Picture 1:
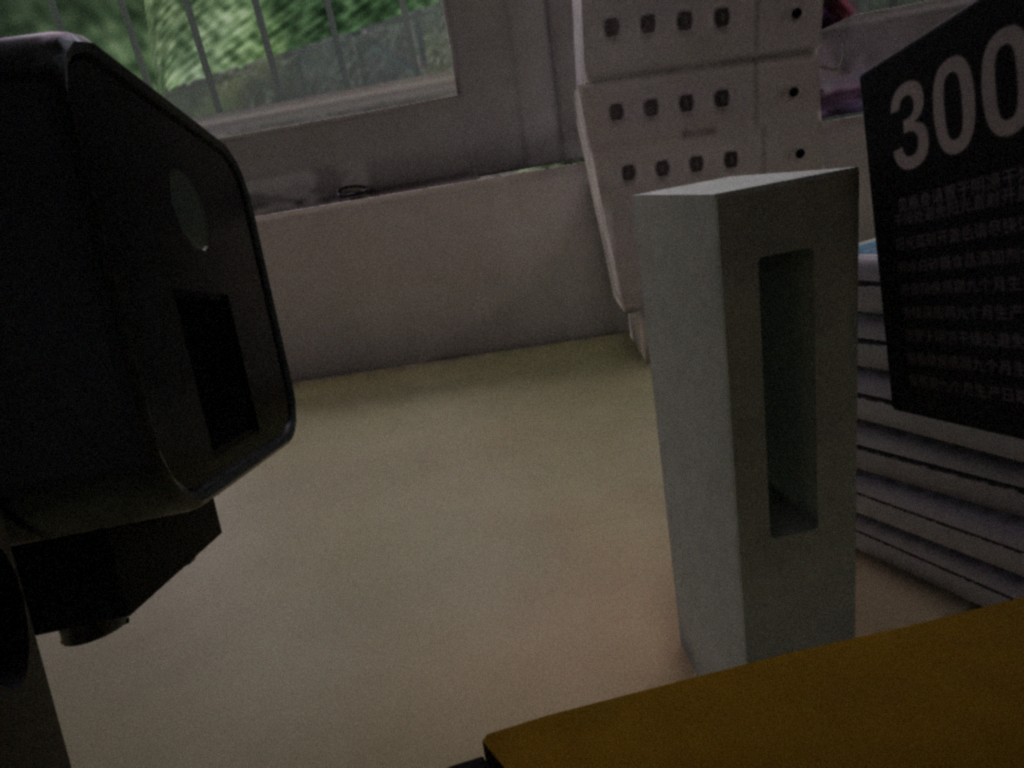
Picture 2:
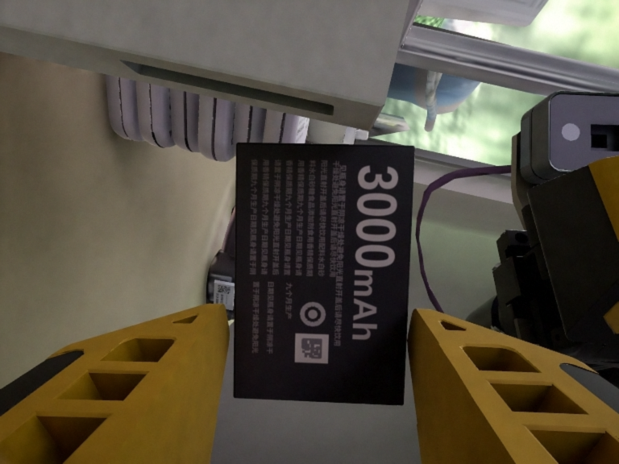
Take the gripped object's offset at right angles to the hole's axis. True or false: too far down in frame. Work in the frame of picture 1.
False
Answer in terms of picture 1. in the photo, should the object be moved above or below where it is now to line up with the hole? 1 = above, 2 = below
2
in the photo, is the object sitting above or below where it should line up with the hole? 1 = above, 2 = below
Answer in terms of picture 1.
1
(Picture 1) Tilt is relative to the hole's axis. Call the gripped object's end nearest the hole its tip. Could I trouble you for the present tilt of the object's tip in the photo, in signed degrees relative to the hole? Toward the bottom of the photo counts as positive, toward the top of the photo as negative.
+10°
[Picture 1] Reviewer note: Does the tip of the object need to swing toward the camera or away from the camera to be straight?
The tip needs to swing 6° toward the camera.
